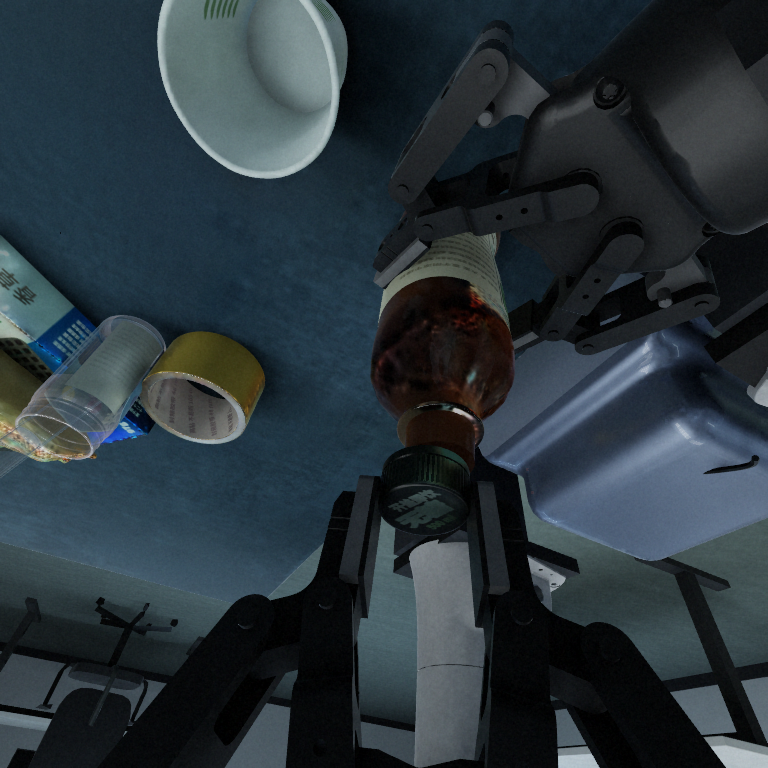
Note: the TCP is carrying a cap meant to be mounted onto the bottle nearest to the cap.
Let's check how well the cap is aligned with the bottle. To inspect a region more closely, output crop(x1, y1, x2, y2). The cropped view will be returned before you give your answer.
crop(310, 410, 480, 580)
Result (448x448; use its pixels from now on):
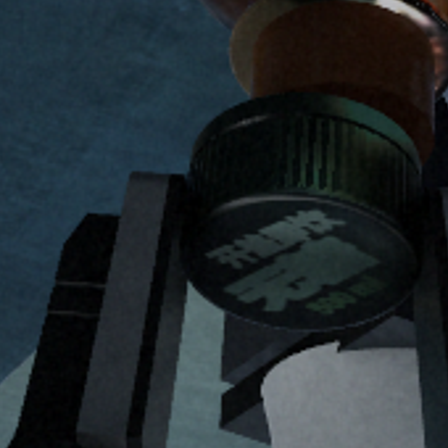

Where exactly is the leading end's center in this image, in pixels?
[304, 167]

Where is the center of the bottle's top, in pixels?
[340, 140]

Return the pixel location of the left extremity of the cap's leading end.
[190, 164]

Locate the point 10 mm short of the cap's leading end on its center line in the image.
[303, 230]

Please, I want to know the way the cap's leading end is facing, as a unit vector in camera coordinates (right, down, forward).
[0.09, -0.64, 0.76]

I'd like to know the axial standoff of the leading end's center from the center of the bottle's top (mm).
3.2 mm

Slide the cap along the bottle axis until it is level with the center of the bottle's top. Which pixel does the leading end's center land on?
[304, 147]

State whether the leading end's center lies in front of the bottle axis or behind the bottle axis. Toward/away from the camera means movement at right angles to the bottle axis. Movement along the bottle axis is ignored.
behind

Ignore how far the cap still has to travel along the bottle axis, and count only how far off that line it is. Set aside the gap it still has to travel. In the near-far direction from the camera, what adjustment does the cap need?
Move it nearer the camera.

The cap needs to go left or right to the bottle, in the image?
Right

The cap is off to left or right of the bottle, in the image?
Left

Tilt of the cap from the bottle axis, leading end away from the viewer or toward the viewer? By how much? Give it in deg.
away, 4°

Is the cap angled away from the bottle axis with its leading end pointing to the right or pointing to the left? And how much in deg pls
0°

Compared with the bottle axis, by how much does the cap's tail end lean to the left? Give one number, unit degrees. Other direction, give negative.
0
